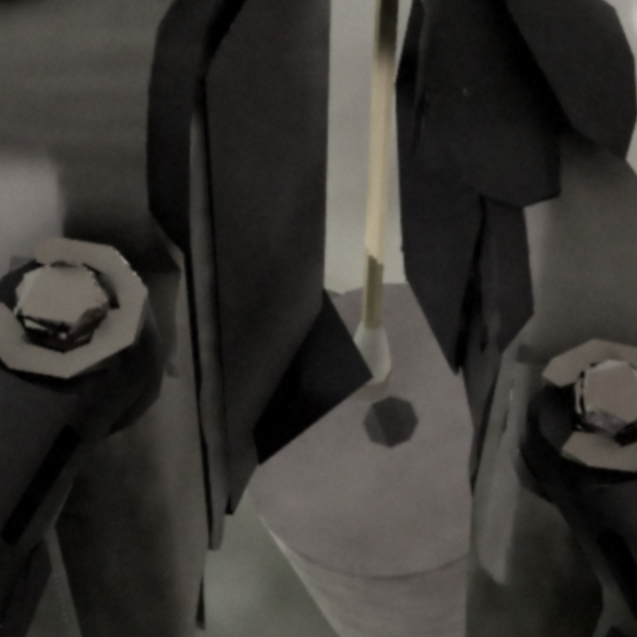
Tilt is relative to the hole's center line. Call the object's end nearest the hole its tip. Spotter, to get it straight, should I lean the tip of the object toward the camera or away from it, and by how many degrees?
Away from the camera, 9°
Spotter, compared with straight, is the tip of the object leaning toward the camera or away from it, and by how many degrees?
Toward the camera, 9°
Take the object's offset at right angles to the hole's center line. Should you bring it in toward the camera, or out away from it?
Out away from it
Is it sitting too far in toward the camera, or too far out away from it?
Too far in toward the camera
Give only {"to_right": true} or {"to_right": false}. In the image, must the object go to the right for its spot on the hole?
{"to_right": true}
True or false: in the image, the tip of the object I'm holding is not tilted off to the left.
False
